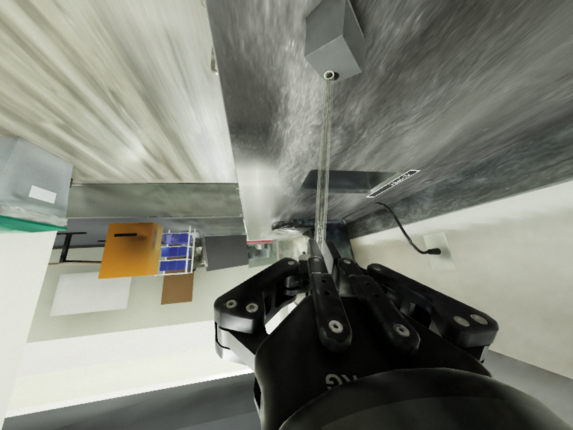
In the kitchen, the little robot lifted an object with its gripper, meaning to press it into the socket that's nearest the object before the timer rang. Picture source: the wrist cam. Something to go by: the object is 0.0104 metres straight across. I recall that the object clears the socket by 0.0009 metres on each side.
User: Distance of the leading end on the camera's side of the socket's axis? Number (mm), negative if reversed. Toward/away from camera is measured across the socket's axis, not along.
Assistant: 3.8

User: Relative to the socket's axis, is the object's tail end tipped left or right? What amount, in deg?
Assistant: Right, 1 degree

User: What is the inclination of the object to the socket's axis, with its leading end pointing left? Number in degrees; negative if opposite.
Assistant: 1

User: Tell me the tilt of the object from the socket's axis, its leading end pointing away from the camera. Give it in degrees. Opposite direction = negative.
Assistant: 7

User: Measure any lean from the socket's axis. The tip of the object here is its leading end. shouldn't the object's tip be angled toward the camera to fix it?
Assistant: yes
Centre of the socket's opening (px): (333, 76)
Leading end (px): (328, 74)
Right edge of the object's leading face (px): (334, 74)
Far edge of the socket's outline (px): (332, 80)
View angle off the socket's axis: 56 degrees
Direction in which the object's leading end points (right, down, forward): [0.06, -1.00, 0.05]
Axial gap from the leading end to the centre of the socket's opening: 0.8 mm
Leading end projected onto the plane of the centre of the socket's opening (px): (328, 74)
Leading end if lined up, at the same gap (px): (333, 77)
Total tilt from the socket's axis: 7 degrees
